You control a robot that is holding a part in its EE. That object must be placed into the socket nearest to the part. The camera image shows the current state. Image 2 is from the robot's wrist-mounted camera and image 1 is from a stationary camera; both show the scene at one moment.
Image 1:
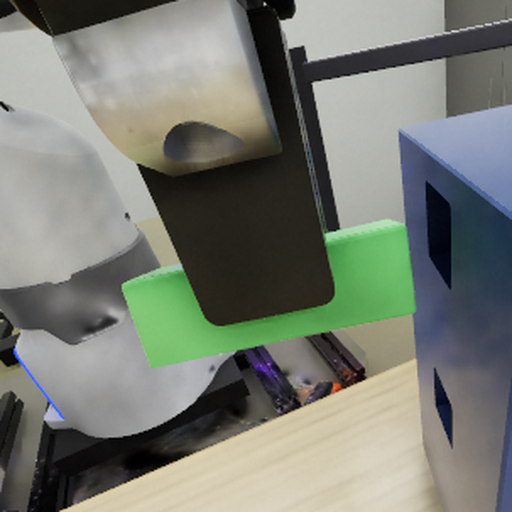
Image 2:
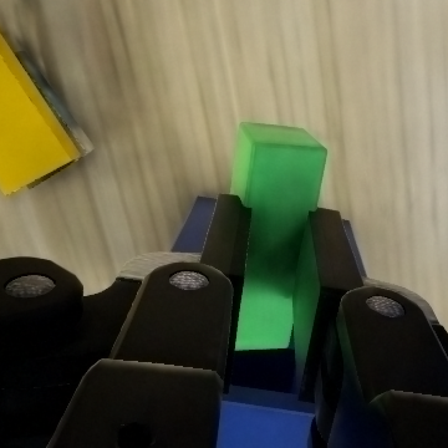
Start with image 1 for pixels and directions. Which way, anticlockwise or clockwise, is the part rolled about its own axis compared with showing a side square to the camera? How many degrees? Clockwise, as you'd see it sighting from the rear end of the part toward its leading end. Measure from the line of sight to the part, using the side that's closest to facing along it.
11.2° clockwise
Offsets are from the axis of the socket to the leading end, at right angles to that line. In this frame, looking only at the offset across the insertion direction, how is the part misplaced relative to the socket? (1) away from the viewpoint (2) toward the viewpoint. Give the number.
2
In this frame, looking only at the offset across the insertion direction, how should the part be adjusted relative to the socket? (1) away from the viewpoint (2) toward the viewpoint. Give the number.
1
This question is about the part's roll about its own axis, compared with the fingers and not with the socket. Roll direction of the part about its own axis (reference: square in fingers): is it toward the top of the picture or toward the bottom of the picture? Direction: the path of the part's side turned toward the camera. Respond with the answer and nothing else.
Up
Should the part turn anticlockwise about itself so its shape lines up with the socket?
No
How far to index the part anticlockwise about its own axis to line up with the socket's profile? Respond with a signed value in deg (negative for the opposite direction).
-15.7
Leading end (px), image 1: (404, 263)
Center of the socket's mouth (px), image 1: (437, 234)
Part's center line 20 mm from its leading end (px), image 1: (299, 284)
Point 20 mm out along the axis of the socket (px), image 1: (337, 254)
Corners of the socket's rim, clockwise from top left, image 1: (425, 178), (450, 204), (451, 292), (428, 255)
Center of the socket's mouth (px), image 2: (267, 366)
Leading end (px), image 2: (249, 331)
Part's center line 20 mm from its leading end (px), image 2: (261, 257)
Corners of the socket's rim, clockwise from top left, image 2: (235, 340), (300, 350), (302, 395), (229, 384)
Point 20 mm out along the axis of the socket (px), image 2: (280, 295)
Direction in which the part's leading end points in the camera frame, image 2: [-0.16, 0.93, 0.33]
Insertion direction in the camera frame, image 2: [-0.16, 0.93, 0.34]
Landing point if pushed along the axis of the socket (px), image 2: (244, 358)
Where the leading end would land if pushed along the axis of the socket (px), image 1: (446, 254)
